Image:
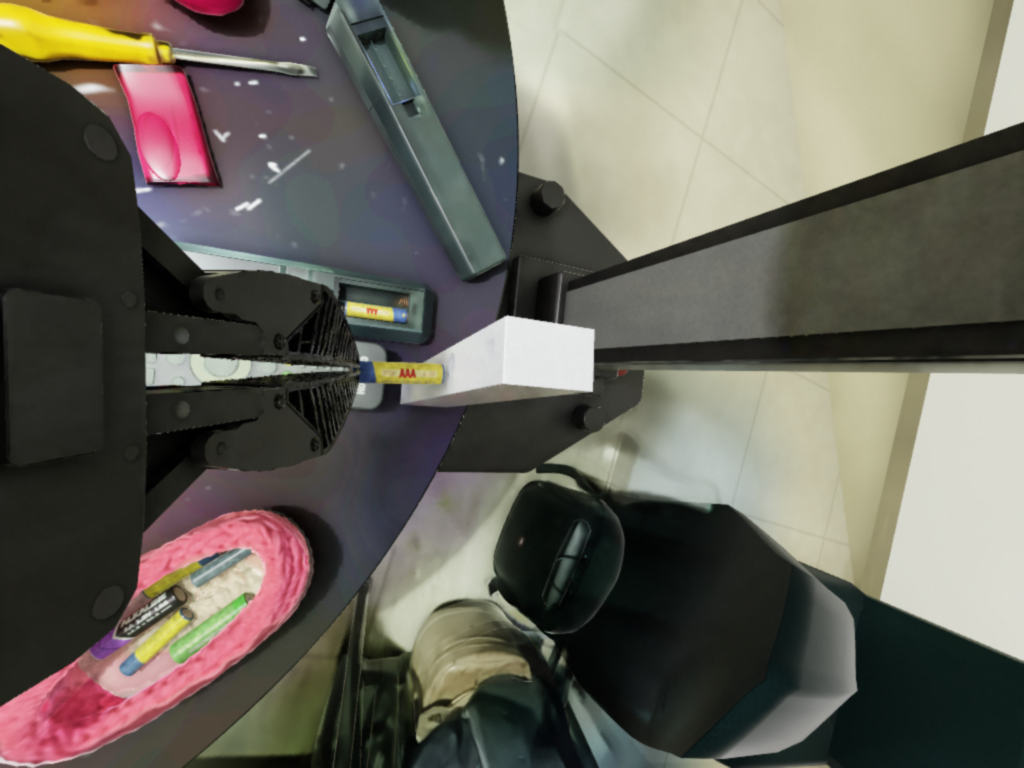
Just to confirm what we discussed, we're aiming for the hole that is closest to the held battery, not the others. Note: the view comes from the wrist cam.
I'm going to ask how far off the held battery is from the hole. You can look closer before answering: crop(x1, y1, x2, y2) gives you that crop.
crop(360, 320, 480, 440)
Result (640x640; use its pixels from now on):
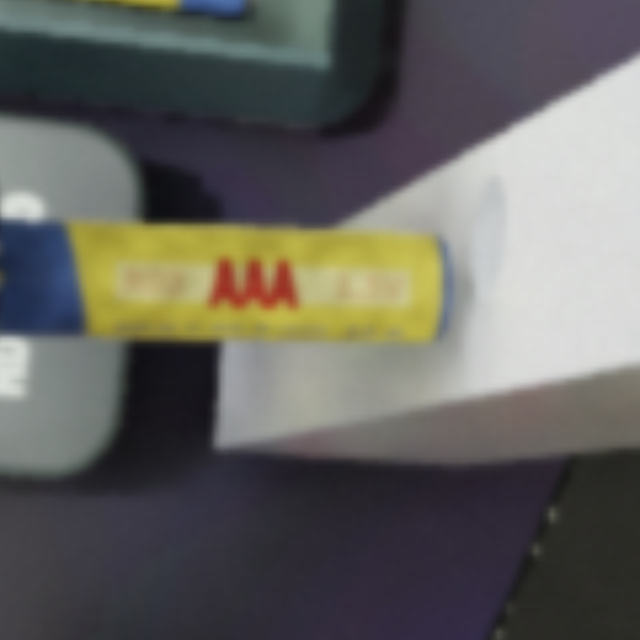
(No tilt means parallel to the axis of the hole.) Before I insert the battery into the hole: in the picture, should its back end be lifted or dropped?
Lifted
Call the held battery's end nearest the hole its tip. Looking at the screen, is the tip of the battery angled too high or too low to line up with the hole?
Too high
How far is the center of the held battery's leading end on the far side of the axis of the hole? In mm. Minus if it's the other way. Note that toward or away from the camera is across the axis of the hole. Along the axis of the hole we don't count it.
+7.1
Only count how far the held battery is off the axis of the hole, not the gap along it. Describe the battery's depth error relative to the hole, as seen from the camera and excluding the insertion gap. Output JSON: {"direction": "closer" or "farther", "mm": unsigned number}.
{"direction": "farther", "mm": 7.1}
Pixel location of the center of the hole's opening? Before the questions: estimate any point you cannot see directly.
x=488, y=237
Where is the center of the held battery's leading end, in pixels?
x=442, y=288
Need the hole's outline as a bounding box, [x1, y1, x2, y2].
[471, 174, 507, 300]
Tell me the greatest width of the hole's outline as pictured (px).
126 px
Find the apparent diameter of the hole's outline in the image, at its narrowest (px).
34 px
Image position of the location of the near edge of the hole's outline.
x=506, y=238
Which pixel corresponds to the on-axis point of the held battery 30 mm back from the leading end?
x=112, y=280
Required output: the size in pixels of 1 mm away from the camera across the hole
2.9
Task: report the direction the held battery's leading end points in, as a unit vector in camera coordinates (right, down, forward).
[0.93, 0.02, 0.38]
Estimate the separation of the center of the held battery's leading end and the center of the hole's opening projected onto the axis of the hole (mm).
2.1 mm
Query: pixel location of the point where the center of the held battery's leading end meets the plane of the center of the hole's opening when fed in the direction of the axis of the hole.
x=463, y=290
